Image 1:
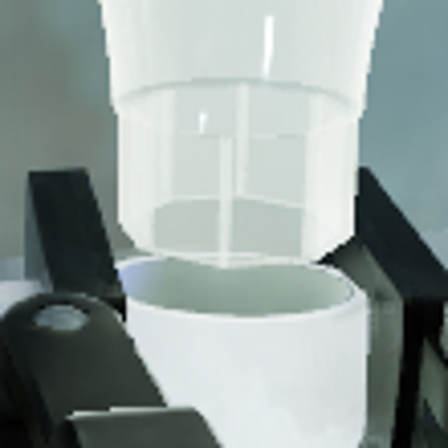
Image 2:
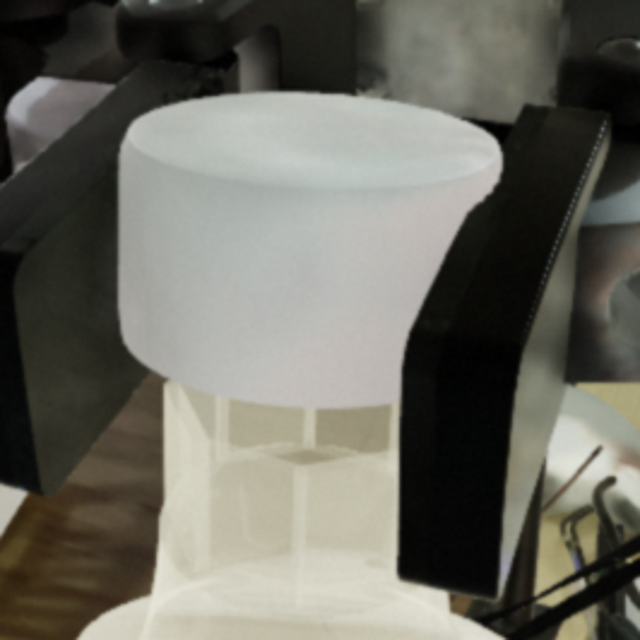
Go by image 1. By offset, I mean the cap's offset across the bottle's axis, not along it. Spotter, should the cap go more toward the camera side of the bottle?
Yes
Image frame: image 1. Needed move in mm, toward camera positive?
2.3 mm
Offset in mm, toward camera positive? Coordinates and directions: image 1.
-2.3 mm
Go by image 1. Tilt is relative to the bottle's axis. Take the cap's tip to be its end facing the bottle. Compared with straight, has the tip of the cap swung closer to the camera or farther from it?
farther
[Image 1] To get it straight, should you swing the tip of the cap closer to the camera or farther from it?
closer
